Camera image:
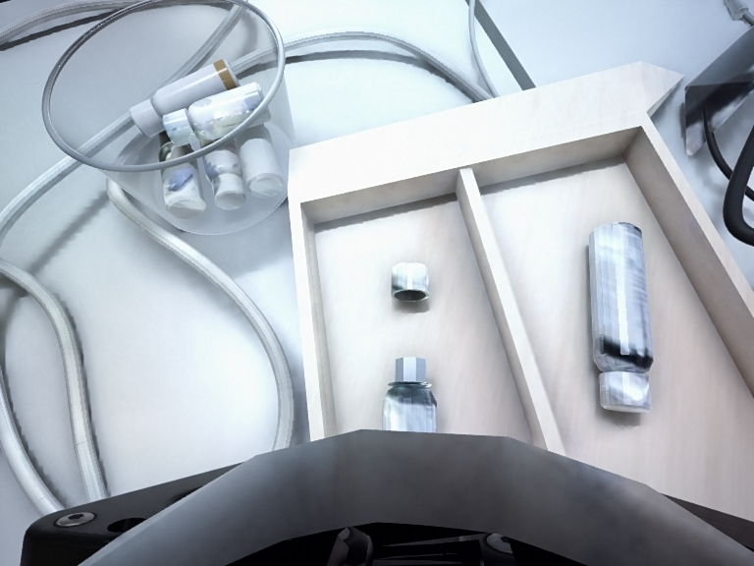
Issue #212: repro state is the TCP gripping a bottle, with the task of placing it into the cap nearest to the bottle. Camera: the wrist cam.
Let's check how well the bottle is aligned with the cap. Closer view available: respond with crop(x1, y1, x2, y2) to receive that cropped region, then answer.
crop(260, 180, 530, 450)
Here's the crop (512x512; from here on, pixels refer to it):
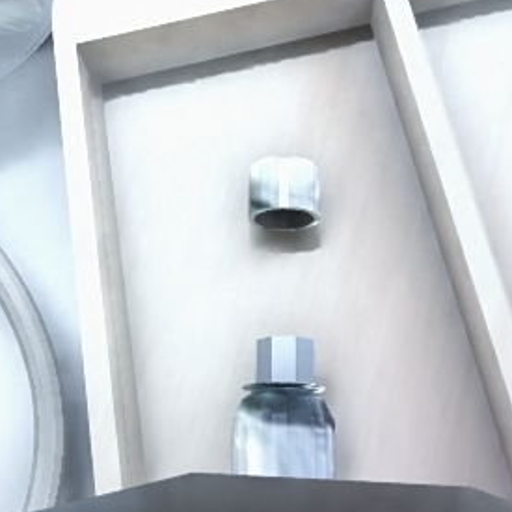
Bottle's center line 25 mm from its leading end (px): x=286, y=462
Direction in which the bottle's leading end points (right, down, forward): [0.02, -0.92, 0.38]
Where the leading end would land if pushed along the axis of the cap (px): x=284, y=206

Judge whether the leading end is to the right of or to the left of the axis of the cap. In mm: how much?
Right, 0.1 mm
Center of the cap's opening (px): x=284, y=219
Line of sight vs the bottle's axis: 78 degrees
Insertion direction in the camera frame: [0.02, -0.93, 0.36]
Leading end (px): x=285, y=342

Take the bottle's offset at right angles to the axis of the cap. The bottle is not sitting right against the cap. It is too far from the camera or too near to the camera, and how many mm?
Too near to the camera, by 9.0 mm.

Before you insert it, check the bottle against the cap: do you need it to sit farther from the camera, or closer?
Farther
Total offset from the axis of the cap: 9.0 mm
